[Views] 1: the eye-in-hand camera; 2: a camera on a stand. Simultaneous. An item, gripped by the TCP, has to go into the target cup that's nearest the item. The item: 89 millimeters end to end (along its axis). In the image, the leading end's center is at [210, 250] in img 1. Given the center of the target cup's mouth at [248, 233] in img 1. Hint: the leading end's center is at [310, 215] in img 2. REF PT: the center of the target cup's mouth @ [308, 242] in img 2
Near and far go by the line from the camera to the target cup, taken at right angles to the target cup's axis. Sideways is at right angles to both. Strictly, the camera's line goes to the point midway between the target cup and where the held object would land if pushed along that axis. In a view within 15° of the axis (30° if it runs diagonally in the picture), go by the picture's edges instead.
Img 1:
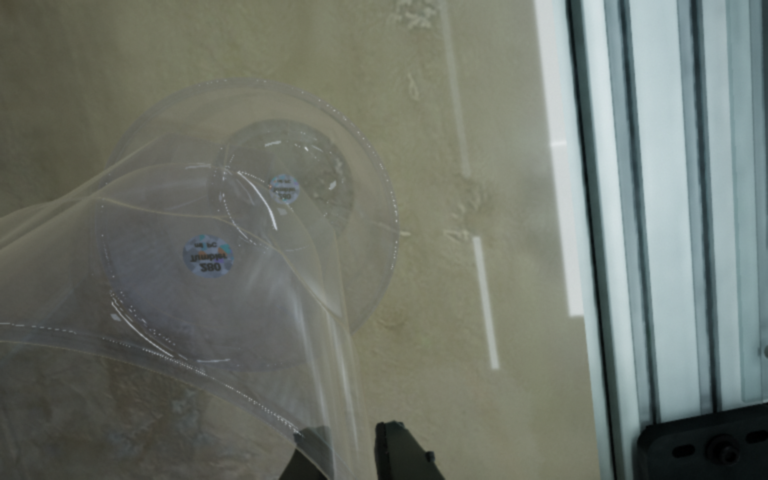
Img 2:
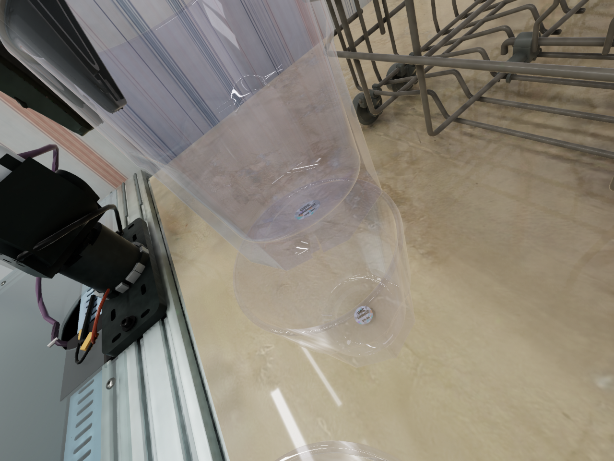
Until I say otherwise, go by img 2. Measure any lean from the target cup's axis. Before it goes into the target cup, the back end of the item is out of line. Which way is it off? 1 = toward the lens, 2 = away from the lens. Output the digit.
2

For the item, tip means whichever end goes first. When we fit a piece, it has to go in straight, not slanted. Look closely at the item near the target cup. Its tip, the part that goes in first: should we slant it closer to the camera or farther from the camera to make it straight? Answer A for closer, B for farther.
B

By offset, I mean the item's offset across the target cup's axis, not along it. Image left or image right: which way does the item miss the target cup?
Image right

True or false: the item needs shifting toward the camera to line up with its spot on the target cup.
True

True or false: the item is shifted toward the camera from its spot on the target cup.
False

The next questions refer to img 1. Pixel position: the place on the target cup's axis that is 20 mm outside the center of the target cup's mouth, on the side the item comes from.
[234, 251]

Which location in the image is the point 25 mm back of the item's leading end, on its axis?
[186, 305]

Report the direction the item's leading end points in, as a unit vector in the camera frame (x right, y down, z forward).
[-0.04, -0.46, 0.89]

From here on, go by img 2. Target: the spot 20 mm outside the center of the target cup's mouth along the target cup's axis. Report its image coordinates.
[287, 215]

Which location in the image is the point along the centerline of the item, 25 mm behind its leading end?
[279, 167]

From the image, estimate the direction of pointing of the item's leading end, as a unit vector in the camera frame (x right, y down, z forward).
[0.50, 0.72, 0.48]

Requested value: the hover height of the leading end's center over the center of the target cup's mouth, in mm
11.2

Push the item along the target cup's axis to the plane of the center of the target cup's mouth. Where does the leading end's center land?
[321, 230]

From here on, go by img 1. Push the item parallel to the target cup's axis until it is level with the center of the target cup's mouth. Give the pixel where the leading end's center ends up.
[220, 240]

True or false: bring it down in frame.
False

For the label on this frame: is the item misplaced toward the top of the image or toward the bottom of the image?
Bottom
